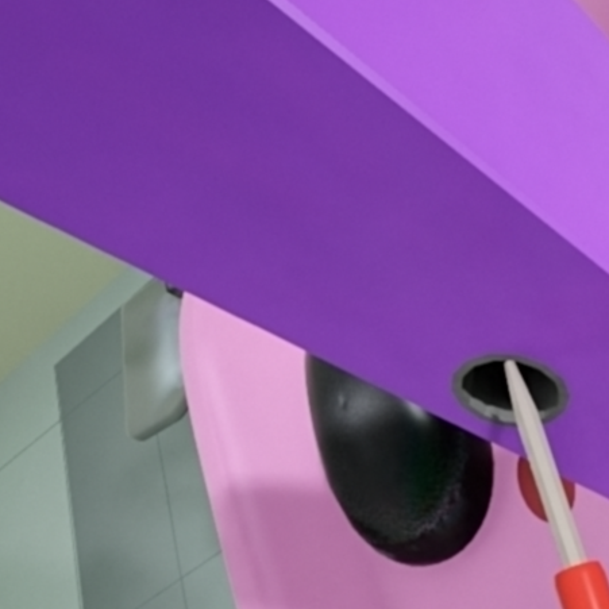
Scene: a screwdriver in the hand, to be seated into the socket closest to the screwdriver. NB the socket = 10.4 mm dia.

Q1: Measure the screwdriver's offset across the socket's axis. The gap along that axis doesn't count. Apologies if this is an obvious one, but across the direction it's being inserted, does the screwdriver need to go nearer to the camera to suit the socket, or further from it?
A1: further
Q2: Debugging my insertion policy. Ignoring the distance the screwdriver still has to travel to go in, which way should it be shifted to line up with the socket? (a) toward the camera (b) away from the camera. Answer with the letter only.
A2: b
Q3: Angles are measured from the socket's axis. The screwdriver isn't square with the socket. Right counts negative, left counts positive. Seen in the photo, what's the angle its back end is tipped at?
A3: -21°
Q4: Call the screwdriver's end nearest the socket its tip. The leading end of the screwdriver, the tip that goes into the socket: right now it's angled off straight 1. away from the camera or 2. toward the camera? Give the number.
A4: 2
